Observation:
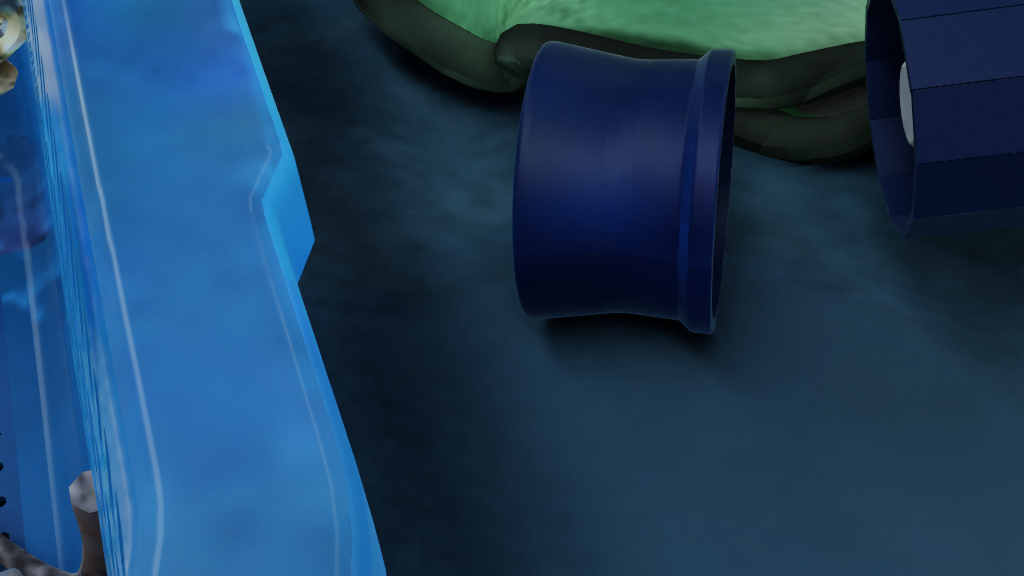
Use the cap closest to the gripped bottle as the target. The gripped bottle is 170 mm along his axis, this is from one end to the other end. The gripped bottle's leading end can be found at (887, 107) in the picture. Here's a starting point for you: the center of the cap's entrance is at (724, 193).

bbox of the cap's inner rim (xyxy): [712, 64, 735, 319]
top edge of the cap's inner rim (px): (734, 62)
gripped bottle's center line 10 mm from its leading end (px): (952, 99)
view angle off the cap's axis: 87°
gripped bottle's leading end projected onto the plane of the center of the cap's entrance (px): (728, 98)
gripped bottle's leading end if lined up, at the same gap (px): (875, 203)
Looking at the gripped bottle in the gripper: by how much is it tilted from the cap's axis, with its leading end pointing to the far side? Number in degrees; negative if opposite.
-6
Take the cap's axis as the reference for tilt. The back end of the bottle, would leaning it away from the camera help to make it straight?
No
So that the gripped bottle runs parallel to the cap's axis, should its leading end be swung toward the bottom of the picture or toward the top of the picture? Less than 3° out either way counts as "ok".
up
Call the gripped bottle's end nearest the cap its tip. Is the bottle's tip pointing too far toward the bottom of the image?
Yes
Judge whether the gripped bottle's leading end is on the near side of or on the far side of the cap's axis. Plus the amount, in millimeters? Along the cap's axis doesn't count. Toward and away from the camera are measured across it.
Can't tell exactly from this view: somewhere between 14.0 mm to the near side and 1.0 mm to the near side. I'd look again from closer, or from another side.
